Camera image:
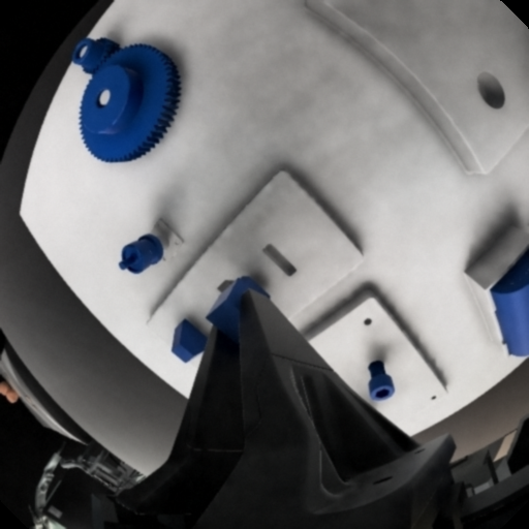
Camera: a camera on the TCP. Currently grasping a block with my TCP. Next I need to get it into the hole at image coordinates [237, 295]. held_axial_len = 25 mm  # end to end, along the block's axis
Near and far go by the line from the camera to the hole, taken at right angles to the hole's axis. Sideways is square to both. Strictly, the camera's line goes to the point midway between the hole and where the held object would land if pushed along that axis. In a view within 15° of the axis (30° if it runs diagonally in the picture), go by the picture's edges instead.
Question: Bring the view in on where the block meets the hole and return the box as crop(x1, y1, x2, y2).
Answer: crop(200, 240, 320, 360)
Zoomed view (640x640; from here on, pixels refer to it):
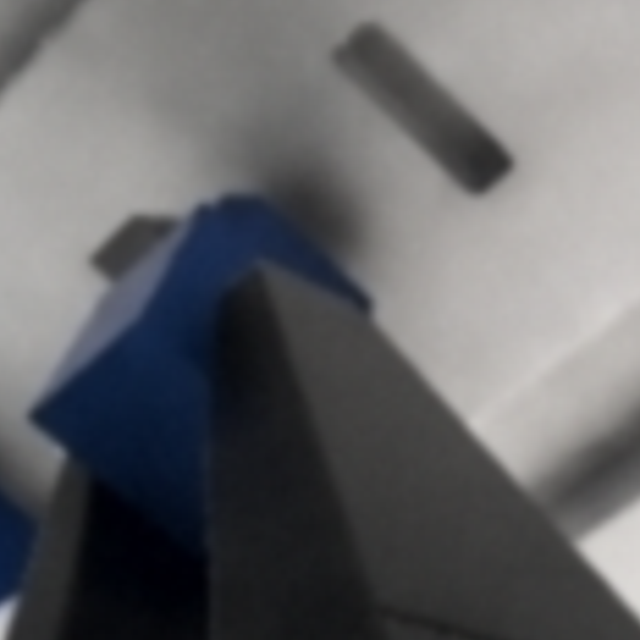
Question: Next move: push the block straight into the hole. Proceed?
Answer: Not yet. Shift the block 5.5 mm left and 8.8 mm farther from the camera. Then slide it straight in.
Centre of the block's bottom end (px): [283, 277]
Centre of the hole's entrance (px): [198, 299]
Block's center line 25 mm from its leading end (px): [204, 472]
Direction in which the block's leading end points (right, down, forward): [0.17, -0.41, 0.90]
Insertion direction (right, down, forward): [0.18, -0.37, 0.91]
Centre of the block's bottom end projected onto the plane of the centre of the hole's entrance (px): [295, 251]
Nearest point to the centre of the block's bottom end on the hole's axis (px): [183, 326]
